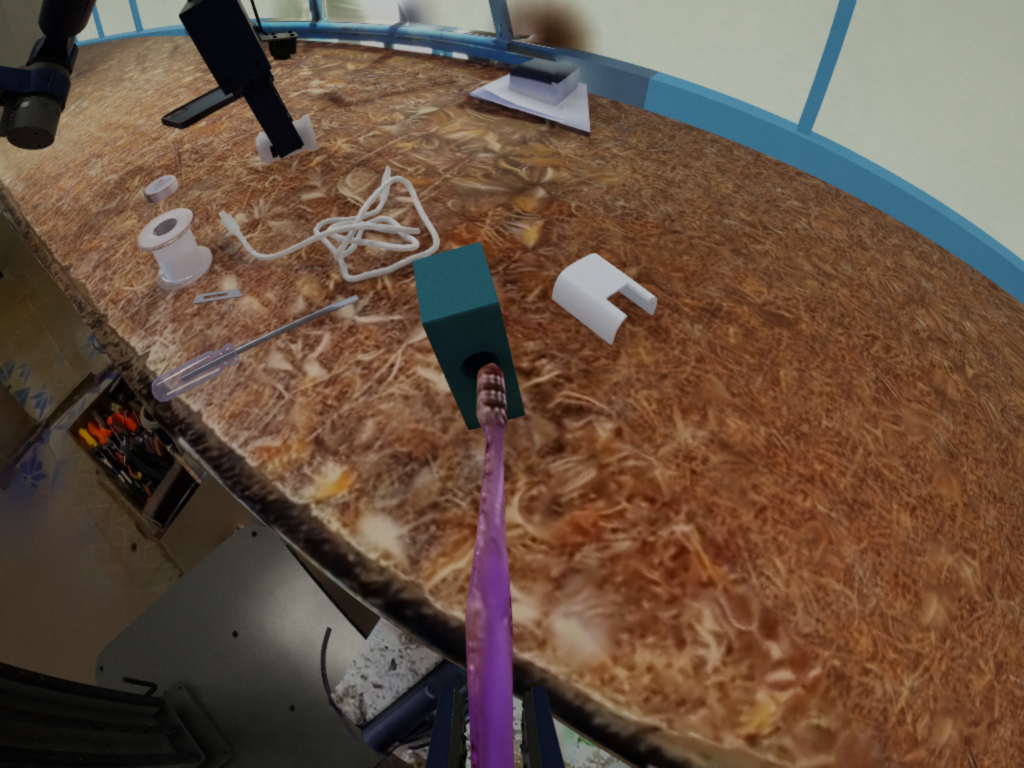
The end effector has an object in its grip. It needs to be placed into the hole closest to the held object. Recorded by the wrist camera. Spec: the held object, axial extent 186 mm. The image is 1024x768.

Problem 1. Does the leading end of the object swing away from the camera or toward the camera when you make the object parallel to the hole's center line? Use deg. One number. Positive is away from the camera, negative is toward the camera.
-7
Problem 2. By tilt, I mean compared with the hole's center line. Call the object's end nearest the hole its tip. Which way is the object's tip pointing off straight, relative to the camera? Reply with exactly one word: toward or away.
away
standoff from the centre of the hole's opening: 4.3 mm
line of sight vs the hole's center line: 53 degrees
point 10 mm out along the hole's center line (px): [483, 383]
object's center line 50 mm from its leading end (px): [490, 466]
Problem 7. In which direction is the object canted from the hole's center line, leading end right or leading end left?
right
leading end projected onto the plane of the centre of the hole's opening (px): [488, 361]
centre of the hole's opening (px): [479, 365]
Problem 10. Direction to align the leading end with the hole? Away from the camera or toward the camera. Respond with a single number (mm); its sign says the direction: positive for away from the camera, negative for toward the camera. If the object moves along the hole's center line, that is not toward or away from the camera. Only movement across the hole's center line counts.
1.7
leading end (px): [490, 368]
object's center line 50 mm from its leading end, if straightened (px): [517, 469]
